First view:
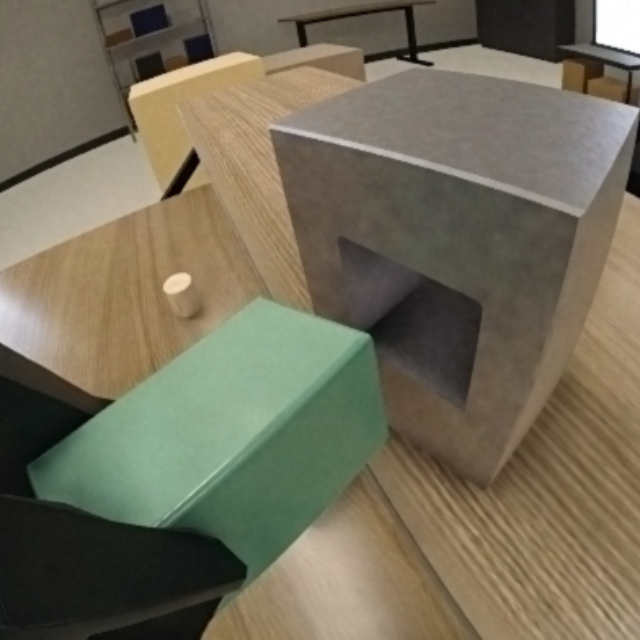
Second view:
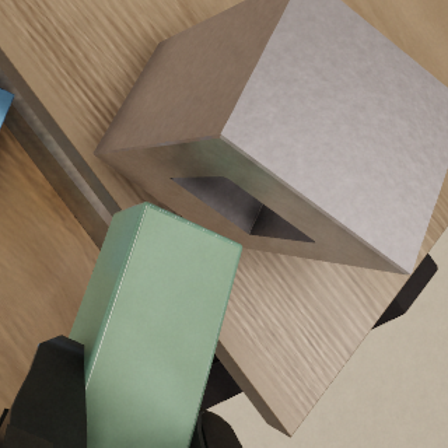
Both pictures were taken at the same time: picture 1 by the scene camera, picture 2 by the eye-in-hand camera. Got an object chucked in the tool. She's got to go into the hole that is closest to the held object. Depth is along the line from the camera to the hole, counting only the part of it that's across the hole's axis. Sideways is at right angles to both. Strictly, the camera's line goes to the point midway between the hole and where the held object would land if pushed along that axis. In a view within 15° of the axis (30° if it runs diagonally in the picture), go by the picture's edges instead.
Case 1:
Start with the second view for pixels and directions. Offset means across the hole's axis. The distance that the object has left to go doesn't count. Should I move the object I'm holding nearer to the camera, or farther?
I should move it nearer.
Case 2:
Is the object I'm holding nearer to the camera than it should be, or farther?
It's farther than it should be.
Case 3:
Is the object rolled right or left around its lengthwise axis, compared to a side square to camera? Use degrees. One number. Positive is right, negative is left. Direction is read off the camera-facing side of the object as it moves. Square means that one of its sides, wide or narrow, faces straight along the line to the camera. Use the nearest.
18.5
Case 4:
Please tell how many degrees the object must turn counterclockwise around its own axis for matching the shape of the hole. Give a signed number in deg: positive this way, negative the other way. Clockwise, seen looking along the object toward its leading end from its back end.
-8.2
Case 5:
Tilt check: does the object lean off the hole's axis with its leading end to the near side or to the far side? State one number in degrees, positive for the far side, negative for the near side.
1.3
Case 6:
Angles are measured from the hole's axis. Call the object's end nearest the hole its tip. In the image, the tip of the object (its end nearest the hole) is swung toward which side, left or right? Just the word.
left
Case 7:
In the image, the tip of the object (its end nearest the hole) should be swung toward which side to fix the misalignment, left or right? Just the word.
right
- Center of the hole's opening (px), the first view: (404, 327)
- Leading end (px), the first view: (326, 365)
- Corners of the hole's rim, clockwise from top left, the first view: (335, 233), (483, 303), (464, 412), (354, 341)
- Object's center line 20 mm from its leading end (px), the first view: (259, 427)
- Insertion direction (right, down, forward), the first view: [0.73, -0.50, 0.48]
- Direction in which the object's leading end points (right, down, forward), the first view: [0.64, -0.46, 0.61]
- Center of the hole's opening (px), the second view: (238, 208)
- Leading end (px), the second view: (175, 226)
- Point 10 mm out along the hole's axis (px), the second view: (223, 239)
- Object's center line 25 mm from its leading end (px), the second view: (147, 315)
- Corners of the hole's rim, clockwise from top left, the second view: (169, 177), (225, 176), (318, 243), (249, 234)
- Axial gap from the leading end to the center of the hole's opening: 0.0131 m
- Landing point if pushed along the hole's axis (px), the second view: (195, 187)
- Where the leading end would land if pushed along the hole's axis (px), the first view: (367, 329)
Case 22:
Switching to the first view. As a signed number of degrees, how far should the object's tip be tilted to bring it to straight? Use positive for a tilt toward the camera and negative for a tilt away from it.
+8.8°
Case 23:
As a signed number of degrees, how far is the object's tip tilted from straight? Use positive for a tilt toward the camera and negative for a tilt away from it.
-8.8°
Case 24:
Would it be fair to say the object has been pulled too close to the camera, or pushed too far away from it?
pushed
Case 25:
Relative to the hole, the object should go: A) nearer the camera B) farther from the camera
A
